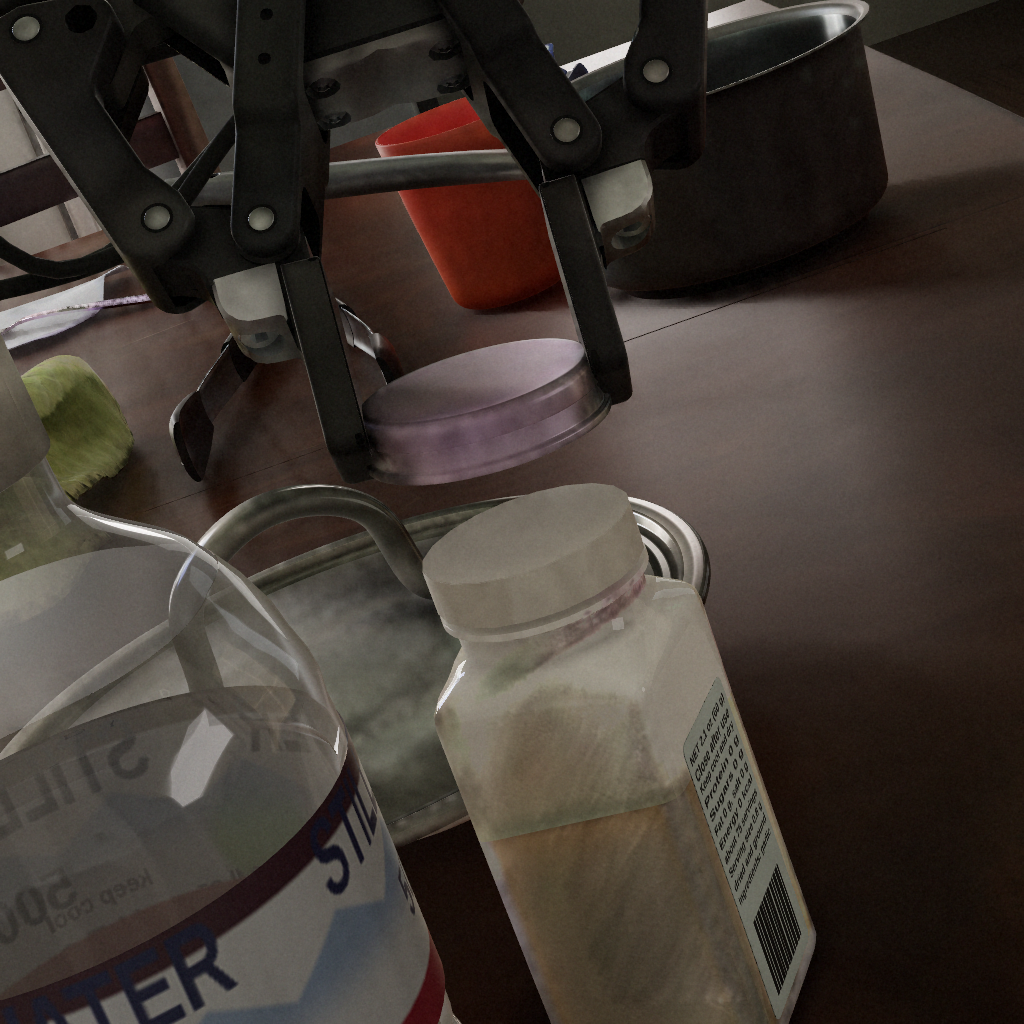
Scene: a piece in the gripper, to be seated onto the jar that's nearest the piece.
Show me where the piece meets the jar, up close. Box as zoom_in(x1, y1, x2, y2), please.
zoom_in(270, 240, 740, 710)
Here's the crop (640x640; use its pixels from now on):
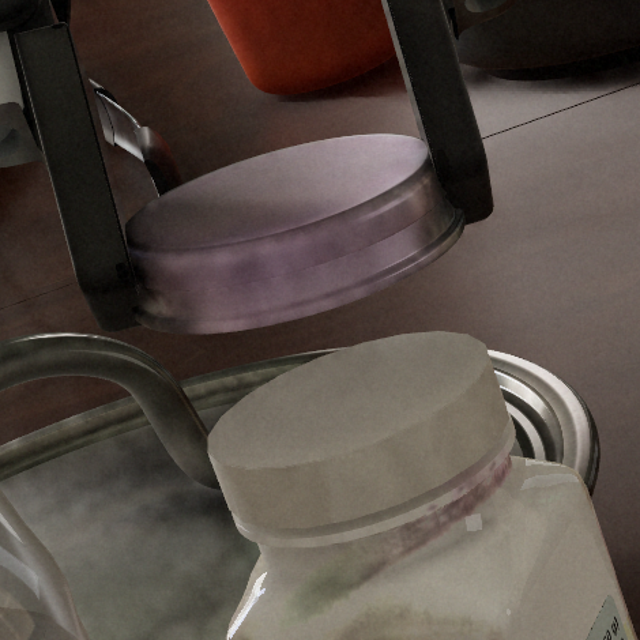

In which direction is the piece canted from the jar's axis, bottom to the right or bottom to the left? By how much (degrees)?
left, 3°

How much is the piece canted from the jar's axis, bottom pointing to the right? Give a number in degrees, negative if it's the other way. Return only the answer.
-3
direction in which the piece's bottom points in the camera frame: [0.27, 0.91, 0.32]

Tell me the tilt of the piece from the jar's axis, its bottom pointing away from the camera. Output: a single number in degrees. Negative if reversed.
0
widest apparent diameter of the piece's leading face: 345 px
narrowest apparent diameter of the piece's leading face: 99 px
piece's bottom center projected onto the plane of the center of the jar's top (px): (342, 387)
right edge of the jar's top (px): (487, 346)
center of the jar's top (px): (347, 397)
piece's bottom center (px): (299, 267)

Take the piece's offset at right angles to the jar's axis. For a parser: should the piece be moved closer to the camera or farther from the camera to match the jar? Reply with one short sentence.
It should be moved closer to the camera.
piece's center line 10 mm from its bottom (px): (277, 196)
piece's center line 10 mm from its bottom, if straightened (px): (273, 197)
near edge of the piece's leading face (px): (317, 317)
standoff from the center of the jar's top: 17.4 mm
